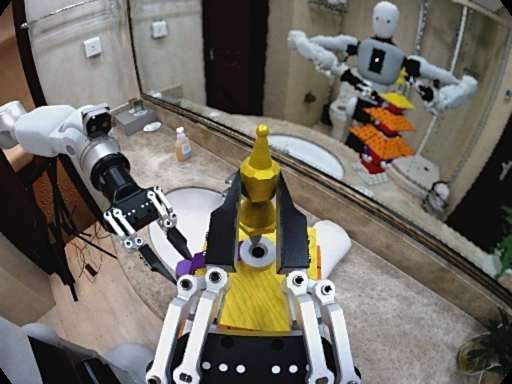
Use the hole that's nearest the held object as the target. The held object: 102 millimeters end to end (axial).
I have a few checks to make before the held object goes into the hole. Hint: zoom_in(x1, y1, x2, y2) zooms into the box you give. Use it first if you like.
zoom_in(200, 180, 300, 280)
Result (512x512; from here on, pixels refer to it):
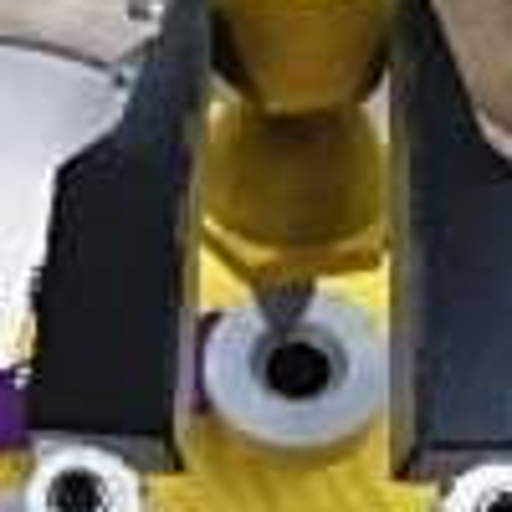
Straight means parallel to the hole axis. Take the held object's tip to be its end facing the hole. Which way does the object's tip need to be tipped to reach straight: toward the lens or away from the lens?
Away from the lens, by 4°.
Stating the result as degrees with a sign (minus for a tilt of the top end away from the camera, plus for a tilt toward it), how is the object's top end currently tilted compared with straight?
-4°
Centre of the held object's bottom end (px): (280, 334)
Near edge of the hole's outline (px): (296, 403)
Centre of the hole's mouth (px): (298, 362)
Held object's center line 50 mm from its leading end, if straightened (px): (287, 125)
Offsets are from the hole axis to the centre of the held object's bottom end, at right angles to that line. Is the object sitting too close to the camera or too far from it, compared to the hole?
Too far
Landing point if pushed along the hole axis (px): (280, 336)
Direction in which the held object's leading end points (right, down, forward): [-0.04, 0.76, 0.65]
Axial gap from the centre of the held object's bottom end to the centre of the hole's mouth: 0.07 cm
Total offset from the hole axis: 0.55 cm
